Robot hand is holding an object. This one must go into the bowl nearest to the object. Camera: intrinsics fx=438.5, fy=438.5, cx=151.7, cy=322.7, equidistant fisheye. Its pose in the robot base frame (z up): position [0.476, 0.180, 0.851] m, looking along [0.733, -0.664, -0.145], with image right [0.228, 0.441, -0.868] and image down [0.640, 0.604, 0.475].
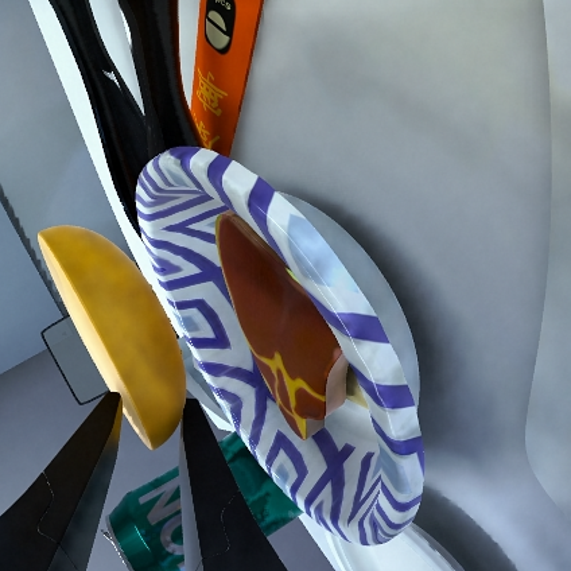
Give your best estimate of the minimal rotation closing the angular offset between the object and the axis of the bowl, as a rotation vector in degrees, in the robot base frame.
[2, 3, 0]
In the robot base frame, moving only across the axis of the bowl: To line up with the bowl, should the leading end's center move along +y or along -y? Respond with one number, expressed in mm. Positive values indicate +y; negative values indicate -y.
16
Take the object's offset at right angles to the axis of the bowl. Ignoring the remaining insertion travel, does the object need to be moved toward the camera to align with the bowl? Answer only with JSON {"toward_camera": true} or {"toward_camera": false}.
{"toward_camera": false}
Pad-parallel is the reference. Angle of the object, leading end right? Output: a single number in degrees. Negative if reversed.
54.7
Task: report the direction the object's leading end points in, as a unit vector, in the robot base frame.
[0.06, -0.03, -1.00]
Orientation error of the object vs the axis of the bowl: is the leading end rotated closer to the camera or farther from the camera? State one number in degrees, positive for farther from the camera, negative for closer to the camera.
3.7
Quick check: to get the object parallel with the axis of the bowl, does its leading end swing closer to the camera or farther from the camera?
Closer
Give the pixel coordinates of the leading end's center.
(156, 311)
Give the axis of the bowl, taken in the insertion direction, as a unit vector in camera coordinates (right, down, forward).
[0.87, -0.47, 0.14]
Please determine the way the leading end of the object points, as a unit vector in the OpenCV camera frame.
[0.86, -0.46, 0.21]
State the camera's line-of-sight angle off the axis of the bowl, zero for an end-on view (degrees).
73.8°
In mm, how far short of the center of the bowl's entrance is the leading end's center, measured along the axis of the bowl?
20 mm
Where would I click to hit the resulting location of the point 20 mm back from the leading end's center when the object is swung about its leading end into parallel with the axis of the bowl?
(98, 342)
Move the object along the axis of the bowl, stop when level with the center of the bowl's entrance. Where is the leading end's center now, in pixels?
(211, 281)
